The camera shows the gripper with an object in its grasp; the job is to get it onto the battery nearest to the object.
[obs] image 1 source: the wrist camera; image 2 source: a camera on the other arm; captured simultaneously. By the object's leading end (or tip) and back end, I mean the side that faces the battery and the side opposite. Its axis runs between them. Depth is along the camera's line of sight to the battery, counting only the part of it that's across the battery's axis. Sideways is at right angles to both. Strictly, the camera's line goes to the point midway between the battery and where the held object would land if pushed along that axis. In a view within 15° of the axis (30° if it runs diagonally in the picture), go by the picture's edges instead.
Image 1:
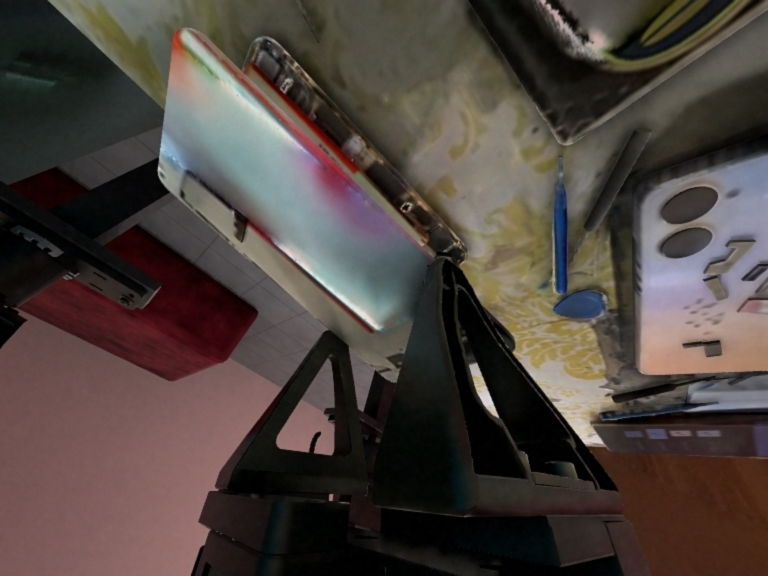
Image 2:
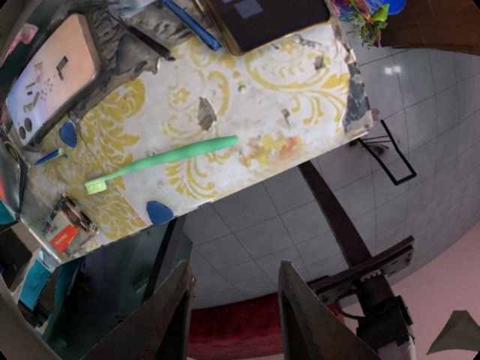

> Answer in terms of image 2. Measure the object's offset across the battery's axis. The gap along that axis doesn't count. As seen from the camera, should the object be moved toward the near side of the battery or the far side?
far
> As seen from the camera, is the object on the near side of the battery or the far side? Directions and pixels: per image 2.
near
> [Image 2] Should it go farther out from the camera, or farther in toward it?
Farther out from the camera, 18.0 mm.
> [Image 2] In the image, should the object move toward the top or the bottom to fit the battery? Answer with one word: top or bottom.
bottom
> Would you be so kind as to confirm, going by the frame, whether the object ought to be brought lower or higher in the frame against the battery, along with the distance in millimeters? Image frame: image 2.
Lower, 16.3 mm
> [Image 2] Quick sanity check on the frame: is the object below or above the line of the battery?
Above
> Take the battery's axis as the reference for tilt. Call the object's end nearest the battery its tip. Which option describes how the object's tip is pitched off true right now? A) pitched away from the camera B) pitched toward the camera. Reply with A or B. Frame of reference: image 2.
B
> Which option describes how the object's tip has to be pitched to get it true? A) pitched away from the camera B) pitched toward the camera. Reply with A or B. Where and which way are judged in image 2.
A
